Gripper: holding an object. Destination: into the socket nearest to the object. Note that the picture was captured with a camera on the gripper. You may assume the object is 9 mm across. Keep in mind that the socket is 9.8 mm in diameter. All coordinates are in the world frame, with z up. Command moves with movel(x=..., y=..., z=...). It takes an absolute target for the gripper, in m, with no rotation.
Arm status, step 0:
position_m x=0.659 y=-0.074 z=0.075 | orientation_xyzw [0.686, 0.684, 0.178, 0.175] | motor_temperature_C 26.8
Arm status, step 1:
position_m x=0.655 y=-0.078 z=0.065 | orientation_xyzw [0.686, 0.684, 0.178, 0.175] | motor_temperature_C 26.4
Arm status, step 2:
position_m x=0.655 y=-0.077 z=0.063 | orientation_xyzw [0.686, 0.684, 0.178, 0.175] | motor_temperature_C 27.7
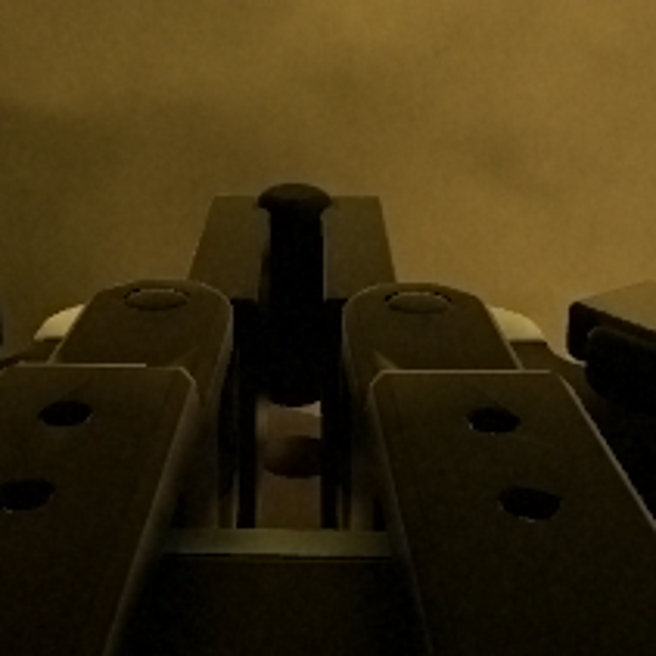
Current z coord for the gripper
0.063
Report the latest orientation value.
[0.686, 0.684, 0.178, 0.175]
